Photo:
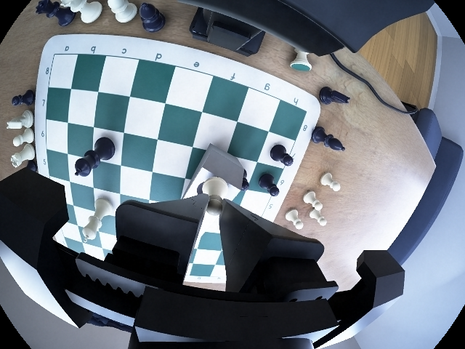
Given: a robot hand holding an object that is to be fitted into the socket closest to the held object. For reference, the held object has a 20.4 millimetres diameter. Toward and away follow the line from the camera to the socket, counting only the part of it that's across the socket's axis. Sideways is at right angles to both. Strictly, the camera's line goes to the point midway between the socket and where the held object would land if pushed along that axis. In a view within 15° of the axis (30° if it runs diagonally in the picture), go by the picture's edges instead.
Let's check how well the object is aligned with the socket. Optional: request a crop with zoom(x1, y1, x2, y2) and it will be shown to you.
zoom(180, 160, 280, 260)
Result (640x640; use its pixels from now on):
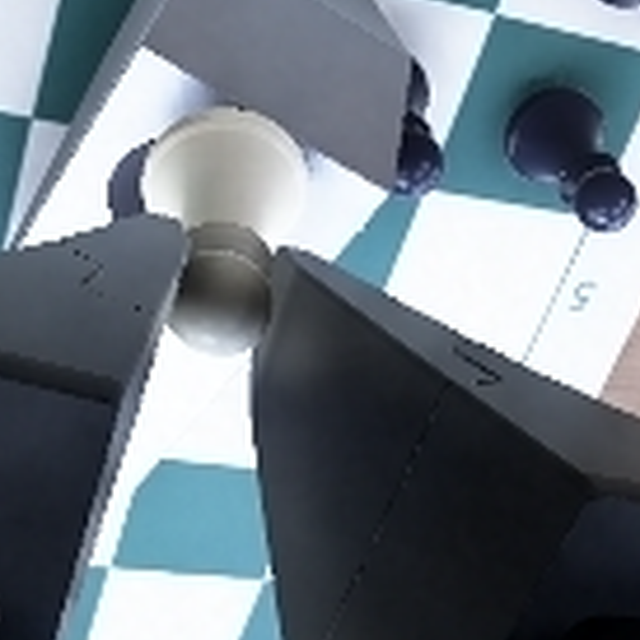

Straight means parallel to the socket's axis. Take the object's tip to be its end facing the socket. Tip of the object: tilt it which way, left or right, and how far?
8.6° to the right

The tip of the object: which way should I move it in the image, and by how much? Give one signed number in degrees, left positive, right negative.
-8.6°

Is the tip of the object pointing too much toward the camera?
No

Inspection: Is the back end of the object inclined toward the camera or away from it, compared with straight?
The back end is inclined 6.2° toward the camera.

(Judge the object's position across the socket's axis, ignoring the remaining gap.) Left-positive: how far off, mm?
-2.9 mm

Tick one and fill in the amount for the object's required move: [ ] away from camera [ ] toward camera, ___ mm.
Away from camera, 9.6 mm

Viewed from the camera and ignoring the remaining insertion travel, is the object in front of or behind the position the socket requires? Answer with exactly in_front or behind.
in_front
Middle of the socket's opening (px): (188, 208)
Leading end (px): (225, 175)
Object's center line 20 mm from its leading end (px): (220, 268)
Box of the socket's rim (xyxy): [107, 136, 272, 274]
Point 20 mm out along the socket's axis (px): (150, 304)
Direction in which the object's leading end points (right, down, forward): [-0.05, -0.46, 0.89]
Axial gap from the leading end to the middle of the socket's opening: 3.2 mm
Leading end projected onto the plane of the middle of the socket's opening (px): (230, 162)
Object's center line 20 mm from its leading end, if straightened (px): (189, 274)
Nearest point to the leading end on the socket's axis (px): (183, 222)
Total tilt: 10.6°
